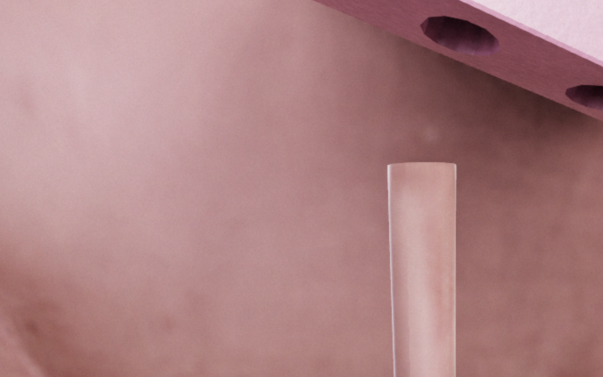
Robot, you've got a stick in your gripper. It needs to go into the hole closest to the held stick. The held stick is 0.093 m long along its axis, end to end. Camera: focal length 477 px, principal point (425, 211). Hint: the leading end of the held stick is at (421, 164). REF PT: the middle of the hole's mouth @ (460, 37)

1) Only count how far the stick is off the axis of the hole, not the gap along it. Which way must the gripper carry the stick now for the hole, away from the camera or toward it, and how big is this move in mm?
Toward the camera, 3.3 mm.

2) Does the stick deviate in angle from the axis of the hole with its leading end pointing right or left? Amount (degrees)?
Left, 17°

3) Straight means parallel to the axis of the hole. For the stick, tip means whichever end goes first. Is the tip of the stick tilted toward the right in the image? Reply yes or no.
no

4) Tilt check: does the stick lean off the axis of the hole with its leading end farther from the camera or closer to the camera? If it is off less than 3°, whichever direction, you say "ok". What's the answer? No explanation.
ok
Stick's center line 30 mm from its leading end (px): (423, 338)
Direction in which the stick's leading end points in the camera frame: [-0.01, -1.00, -0.02]
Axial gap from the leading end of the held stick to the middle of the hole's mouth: 21.7 mm
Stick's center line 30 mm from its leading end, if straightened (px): (371, 331)
